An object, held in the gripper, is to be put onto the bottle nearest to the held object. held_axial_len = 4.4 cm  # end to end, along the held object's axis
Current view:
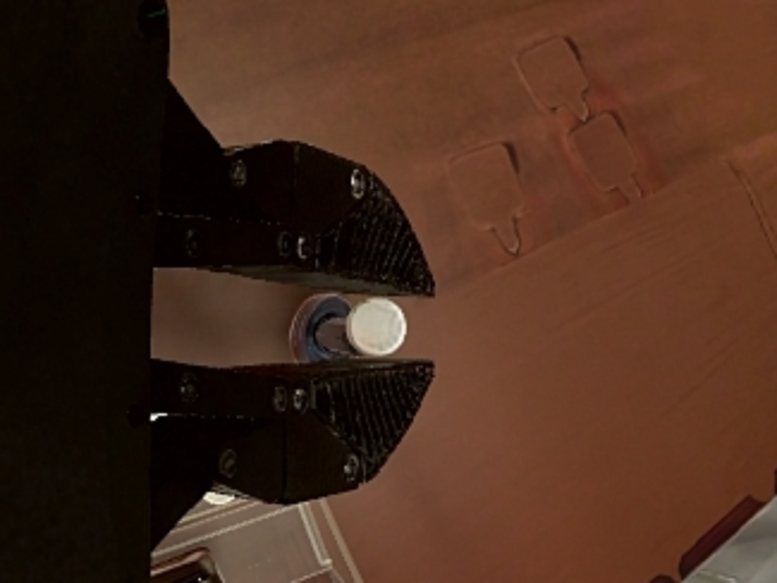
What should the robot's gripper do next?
Swing the object's rear end 15° to the far side, pivoting on its leading end. Shift the object 0.0038 m toward the bottom of the picture and 0.0026 m to the far side. Then slide it straight on.
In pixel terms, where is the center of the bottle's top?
(359, 337)
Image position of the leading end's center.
(373, 327)
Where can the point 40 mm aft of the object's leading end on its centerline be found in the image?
(377, 327)
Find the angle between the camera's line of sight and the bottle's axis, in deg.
15°
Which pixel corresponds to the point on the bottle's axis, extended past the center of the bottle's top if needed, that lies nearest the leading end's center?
(379, 340)
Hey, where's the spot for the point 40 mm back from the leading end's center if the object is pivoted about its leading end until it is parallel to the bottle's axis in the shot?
(415, 329)
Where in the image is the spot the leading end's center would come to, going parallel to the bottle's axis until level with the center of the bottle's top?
(352, 326)
